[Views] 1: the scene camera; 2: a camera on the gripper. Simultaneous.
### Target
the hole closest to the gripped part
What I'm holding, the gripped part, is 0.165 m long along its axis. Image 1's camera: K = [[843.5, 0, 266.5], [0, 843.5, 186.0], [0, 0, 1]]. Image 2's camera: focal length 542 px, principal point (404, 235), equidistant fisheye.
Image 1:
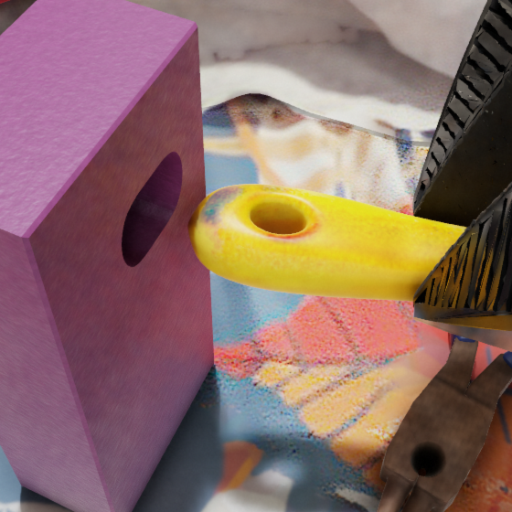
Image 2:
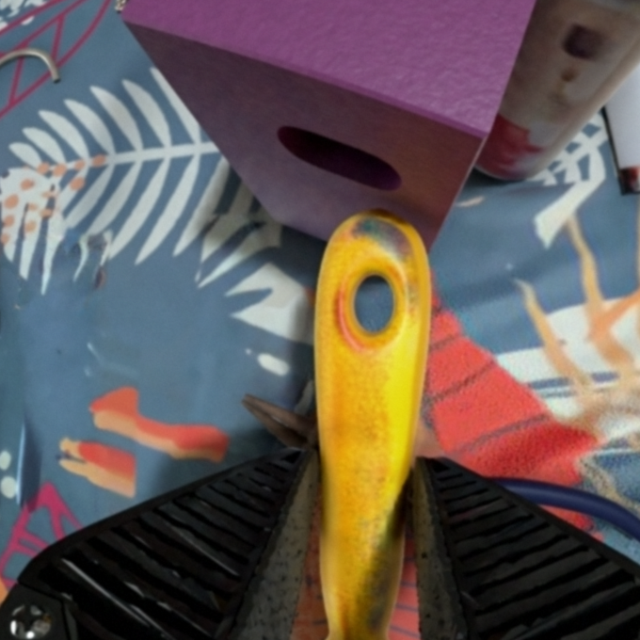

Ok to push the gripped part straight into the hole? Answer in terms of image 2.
Not yet. Tilt the gripped part's rear end 18° left and 2° to the near side, pivoting on its leading end. Shift the gripped part 9.0 mm left and 10.3 mm to the near side. Then guide it straight in.
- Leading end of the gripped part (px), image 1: (187, 224)
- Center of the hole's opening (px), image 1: (153, 209)
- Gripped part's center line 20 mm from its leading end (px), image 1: (295, 241)
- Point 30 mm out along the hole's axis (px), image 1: (318, 271)
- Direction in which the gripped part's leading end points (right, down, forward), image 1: [-0.99, -0.15, -0.01]
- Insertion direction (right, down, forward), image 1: [-0.91, -0.32, 0.25]
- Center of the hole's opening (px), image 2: (338, 159)
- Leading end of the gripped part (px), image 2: (378, 208)
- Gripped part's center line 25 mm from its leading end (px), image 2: (370, 356)
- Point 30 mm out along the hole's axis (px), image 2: (260, 345)
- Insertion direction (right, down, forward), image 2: [0.36, -0.91, 0.21]
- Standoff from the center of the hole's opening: 2.0 mm
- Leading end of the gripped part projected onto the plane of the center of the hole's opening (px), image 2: (383, 197)
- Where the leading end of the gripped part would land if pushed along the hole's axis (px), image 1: (178, 220)
